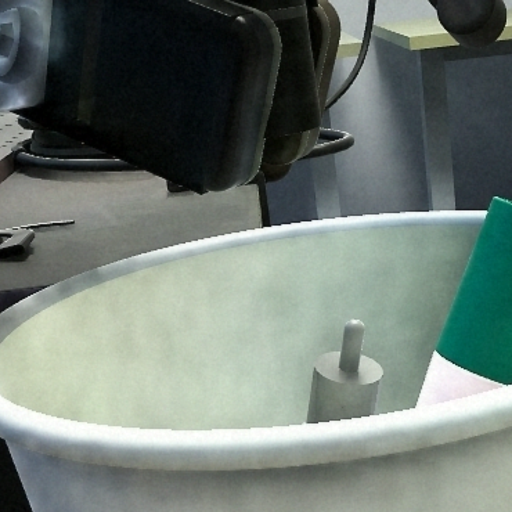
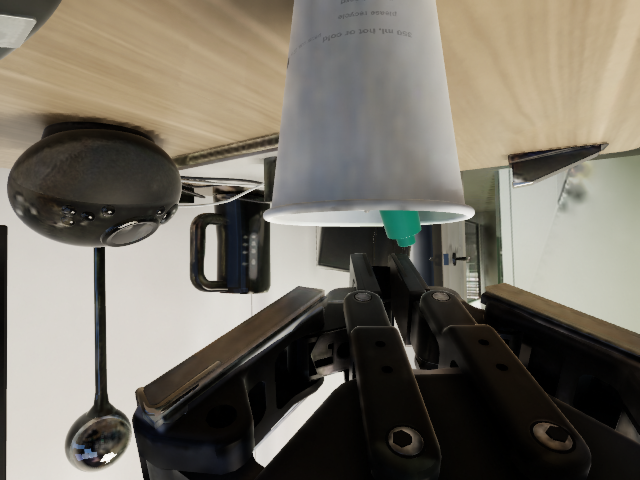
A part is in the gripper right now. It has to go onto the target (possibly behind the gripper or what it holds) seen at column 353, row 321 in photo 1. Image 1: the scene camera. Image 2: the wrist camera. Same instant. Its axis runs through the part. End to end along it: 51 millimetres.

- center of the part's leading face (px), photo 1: [272, 130]
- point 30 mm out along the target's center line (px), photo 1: [326, 75]
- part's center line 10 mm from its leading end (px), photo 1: [261, 46]
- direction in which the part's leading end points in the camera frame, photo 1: [0.11, 0.92, 0.37]
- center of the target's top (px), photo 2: [366, 212]
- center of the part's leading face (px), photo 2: [377, 266]
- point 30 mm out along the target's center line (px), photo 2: [368, 280]
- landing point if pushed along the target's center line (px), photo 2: [375, 210]
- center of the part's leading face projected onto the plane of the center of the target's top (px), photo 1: [296, 312]
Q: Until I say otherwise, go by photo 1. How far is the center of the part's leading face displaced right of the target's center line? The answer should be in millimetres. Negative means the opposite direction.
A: -7.2
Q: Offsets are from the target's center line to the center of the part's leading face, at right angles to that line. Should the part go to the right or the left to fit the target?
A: It should go to the right.
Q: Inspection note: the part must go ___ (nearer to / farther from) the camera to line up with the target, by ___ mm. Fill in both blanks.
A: Nearer to, 6.8 mm
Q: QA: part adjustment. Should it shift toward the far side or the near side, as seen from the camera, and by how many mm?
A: Near side, 6.8 mm
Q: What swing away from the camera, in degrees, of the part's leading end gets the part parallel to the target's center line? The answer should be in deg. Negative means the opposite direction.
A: -1
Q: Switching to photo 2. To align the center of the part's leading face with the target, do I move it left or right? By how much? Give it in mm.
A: left, 3.8 mm
